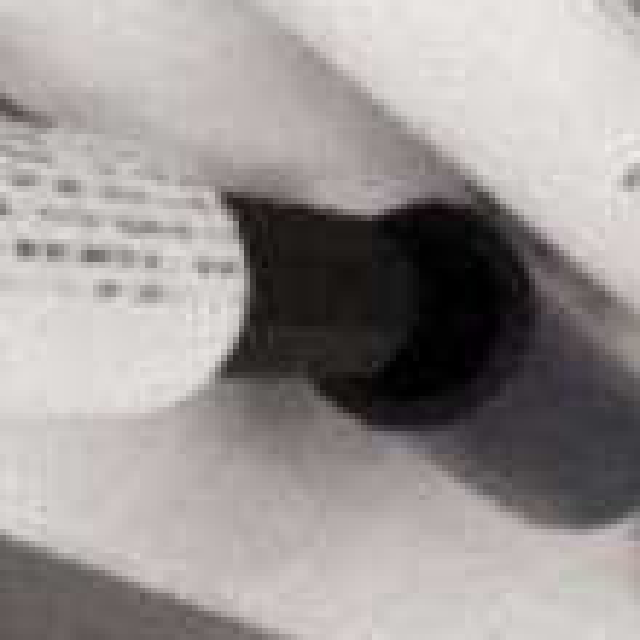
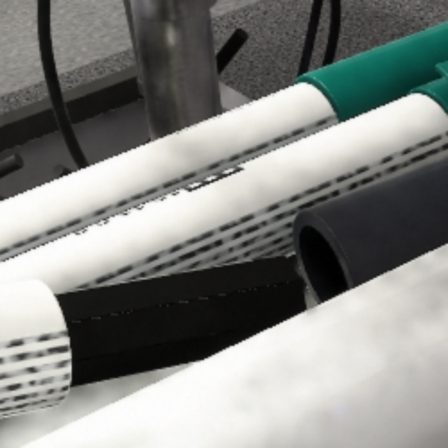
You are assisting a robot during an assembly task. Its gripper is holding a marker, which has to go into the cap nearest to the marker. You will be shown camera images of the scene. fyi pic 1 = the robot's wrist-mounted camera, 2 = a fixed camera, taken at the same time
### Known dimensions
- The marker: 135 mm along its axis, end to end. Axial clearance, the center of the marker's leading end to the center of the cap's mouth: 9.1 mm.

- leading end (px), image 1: (334, 295)
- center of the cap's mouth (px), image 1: (409, 312)
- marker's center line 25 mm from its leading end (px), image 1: (204, 283)
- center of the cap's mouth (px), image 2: (326, 270)
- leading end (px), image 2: (282, 297)
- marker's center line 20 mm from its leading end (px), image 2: (165, 320)
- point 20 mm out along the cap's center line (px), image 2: (211, 318)
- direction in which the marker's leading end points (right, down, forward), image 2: [0.91, -0.11, 0.40]
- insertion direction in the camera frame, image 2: [0.91, -0.33, 0.25]
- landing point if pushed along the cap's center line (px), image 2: (335, 276)
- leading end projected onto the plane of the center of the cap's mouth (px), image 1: (377, 328)
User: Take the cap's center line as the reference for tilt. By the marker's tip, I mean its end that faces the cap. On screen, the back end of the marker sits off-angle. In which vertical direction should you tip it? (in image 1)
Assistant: Up
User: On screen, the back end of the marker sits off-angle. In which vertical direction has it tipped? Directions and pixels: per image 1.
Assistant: Down
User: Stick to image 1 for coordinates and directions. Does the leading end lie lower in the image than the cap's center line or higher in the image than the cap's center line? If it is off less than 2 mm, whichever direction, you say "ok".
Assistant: ok
